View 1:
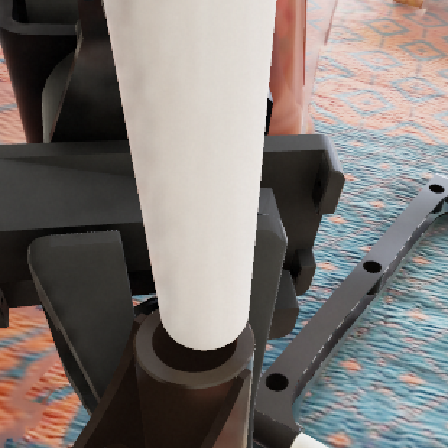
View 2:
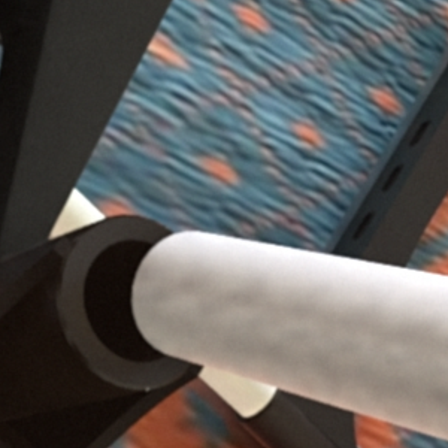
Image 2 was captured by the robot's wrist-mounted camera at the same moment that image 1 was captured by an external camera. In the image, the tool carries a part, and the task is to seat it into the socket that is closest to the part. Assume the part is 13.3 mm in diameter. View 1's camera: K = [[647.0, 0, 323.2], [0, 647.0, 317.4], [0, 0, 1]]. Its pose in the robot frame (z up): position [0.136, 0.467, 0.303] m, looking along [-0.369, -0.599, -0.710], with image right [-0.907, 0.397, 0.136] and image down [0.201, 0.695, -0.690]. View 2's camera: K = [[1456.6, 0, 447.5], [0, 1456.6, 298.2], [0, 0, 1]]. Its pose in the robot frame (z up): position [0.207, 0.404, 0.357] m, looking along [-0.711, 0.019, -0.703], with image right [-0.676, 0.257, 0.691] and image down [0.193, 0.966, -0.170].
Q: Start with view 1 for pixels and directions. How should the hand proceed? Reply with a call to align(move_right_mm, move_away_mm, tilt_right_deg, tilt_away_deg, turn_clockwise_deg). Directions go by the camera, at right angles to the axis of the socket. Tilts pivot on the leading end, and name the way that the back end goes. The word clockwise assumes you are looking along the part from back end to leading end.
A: align(-1.5, 0.4, 2, 17, 0)
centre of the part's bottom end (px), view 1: (205,310)
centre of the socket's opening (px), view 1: (195,340)
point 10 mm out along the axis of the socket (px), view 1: (194,295)
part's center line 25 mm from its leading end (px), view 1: (200,215)
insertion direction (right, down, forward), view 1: [-0.14, 0.69, 0.71]
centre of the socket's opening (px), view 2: (138,300)
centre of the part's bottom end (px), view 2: (188,294)
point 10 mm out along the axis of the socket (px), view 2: (190,284)
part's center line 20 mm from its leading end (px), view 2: (298,321)
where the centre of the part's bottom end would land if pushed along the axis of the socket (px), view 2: (150,305)
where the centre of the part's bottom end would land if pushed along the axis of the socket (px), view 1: (204,341)
